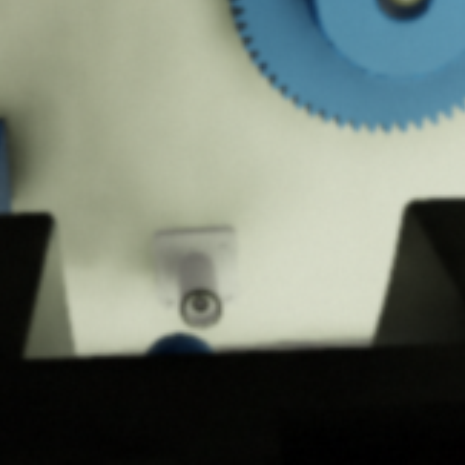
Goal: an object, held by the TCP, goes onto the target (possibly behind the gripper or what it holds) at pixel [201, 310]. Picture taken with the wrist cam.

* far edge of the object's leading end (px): [183, 409]
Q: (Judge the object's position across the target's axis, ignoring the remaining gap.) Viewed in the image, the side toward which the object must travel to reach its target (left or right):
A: Right
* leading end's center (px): [180, 370]
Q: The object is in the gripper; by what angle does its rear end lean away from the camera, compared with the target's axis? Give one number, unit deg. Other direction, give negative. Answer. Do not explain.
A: -4.9
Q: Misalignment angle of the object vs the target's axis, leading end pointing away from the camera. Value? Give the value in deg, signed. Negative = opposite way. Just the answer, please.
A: 4.9
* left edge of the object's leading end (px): [139, 373]
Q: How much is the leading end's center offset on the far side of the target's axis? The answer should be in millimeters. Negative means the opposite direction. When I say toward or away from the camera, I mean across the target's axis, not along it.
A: 2.4
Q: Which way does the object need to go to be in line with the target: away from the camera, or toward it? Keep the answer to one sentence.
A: It needs to go toward the camera.
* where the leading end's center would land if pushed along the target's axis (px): [177, 323]
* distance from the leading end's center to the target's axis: 5.5 mm
